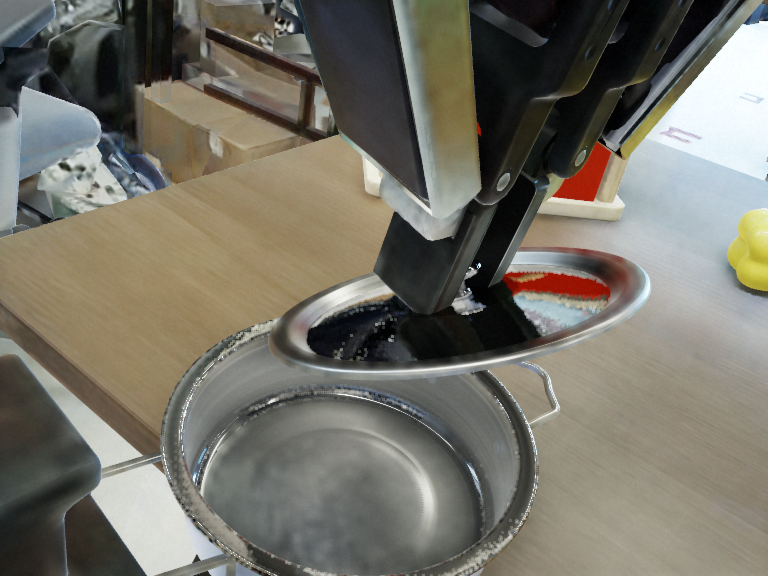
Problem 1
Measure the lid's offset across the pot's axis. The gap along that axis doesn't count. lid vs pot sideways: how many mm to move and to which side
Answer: 18.9 mm, left

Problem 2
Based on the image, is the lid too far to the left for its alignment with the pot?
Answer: No

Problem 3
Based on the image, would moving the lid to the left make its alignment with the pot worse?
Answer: No

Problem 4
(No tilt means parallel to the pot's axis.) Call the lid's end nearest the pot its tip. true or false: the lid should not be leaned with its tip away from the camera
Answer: false

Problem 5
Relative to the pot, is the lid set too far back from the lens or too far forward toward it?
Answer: Too far back from the lens, 19.2 mm.

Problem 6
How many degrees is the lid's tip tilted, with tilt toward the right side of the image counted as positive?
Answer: 21.8°
